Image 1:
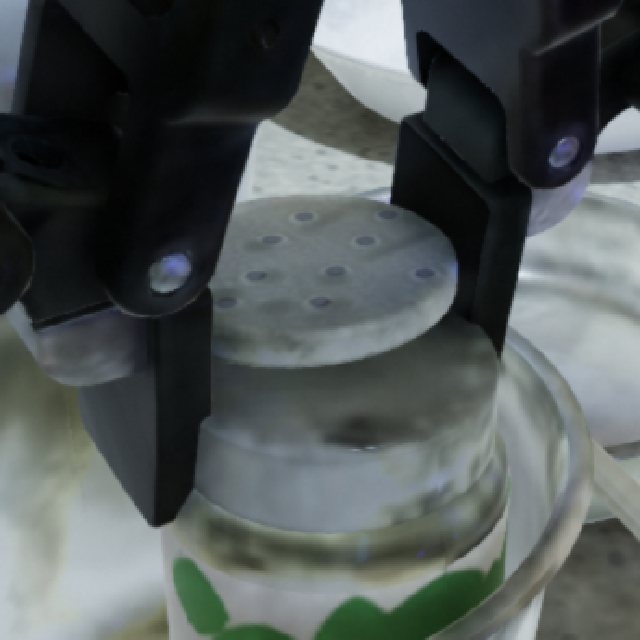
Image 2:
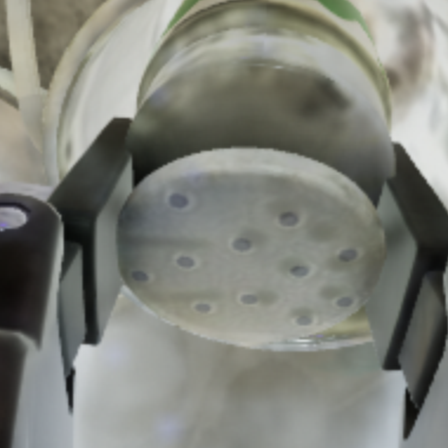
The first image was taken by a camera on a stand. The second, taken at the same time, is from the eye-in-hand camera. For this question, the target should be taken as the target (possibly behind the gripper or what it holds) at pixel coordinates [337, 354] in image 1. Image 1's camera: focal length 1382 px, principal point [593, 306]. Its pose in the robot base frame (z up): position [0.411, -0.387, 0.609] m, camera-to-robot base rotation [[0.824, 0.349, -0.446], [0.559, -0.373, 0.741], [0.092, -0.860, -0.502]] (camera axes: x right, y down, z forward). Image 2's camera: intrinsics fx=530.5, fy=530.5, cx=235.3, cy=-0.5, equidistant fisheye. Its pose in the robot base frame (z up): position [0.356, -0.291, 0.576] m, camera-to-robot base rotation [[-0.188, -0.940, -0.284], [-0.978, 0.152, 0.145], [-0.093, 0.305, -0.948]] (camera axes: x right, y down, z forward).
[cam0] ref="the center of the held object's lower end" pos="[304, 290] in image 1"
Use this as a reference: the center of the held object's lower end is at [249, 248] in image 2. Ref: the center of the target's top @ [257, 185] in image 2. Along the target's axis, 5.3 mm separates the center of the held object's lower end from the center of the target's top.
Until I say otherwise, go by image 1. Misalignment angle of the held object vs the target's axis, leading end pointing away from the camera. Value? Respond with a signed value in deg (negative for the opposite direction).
-1
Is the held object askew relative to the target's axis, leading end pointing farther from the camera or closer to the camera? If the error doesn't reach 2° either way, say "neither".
neither
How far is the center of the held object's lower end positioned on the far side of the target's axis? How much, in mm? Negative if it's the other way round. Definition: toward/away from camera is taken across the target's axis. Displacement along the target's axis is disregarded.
7.0
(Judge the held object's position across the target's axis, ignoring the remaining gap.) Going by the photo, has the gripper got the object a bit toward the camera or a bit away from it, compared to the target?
A bit away from the camera, 7.0 mm.
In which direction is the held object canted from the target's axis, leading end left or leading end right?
right
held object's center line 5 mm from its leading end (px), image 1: [301, 256]
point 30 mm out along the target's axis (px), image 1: [337, 134]
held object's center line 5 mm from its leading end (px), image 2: [247, 273]
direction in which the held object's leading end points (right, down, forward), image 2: [0.07, -0.35, 0.93]
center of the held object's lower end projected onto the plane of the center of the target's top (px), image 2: [252, 225]
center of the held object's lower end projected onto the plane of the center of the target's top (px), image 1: [304, 325]
